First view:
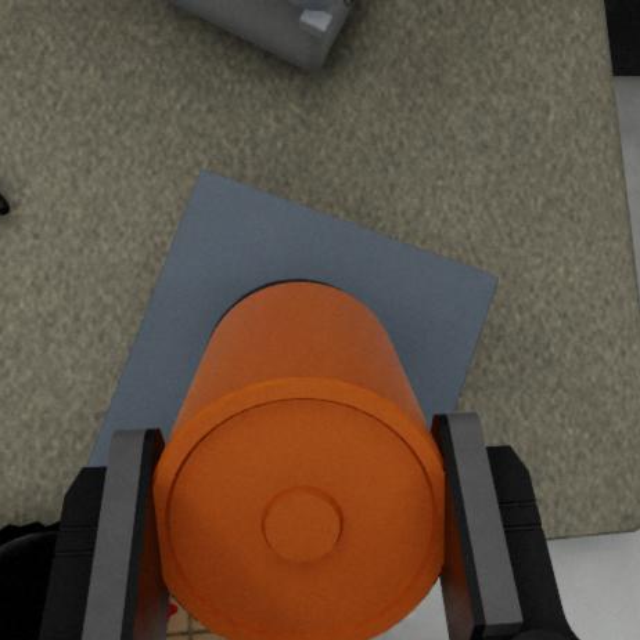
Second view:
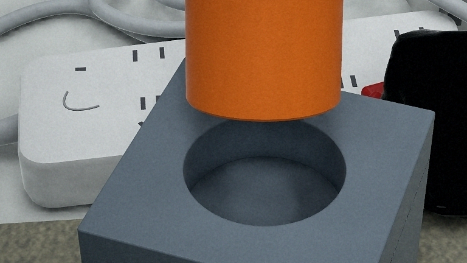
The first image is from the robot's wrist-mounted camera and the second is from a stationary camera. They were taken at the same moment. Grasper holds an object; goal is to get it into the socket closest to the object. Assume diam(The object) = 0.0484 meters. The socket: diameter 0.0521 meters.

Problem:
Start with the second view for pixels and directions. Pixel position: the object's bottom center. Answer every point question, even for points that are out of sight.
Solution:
(263, 98)

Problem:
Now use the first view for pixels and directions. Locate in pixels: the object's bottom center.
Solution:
(300, 377)

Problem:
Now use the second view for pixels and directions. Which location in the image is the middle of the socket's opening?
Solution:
(264, 167)

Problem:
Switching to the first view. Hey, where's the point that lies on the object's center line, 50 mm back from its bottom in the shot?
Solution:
(301, 452)

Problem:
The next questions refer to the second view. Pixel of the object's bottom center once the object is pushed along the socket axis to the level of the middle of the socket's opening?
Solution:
(262, 157)

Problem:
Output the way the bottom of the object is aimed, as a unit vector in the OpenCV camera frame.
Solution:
[0.00, 0.95, 0.31]

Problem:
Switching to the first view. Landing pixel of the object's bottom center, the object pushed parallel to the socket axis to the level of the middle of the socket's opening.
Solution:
(299, 387)

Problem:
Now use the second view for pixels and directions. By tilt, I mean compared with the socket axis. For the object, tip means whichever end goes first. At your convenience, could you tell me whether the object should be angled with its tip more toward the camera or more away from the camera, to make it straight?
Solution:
Away

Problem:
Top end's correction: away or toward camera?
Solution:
toward

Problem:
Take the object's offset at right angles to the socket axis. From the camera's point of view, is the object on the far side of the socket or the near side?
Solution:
The far side

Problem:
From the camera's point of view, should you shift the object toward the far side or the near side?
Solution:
The near side

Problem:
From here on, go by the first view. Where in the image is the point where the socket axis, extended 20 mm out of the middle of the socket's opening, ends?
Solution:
(298, 361)

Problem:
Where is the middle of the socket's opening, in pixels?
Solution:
(298, 370)

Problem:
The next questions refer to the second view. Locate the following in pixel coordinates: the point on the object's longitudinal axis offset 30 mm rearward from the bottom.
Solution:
(263, 4)

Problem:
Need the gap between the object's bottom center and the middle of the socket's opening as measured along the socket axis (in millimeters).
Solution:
25.1 mm

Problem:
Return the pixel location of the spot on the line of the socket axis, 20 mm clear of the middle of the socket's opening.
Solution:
(264, 120)
